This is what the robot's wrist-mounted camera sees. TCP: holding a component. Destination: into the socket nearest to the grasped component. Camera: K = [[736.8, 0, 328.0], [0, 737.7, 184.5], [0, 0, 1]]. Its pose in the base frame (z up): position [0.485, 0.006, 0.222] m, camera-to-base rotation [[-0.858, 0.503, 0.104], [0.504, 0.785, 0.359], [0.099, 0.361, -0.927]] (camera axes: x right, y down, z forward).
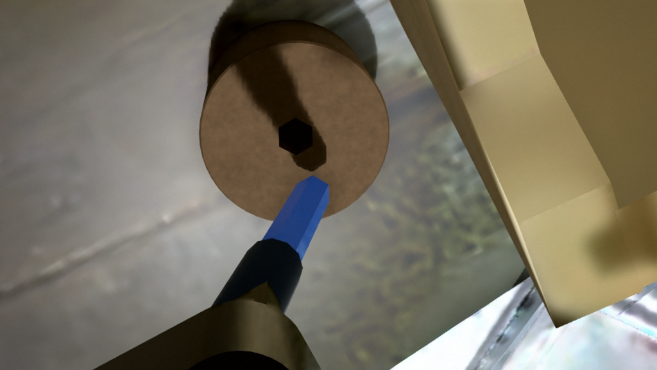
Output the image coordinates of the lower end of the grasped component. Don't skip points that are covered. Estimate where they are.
(313, 192)
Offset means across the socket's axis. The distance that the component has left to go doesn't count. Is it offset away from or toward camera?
Away
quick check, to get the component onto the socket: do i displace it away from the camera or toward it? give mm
toward the camera, 11.0 mm
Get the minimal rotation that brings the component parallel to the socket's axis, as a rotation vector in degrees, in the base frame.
[-10, -11, 0]
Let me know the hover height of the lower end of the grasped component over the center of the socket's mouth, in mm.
14.4
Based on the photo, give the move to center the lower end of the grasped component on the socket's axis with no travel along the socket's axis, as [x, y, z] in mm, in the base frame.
[-2.3, -10.9, 0.0]
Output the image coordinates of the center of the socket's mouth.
(295, 136)
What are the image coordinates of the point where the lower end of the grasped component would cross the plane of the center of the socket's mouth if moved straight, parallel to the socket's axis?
(309, 173)
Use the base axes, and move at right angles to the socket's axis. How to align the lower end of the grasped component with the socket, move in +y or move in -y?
-y
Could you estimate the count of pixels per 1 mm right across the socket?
3.7
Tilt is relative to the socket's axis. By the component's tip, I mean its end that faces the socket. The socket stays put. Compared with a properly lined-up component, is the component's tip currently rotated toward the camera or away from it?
The tip is rotated 5° away from the camera.
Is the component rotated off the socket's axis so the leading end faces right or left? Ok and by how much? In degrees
14° right
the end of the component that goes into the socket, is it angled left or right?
right
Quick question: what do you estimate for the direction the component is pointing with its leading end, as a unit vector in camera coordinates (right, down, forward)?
[0.16, -0.32, 0.94]
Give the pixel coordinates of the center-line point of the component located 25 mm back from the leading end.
(293, 228)
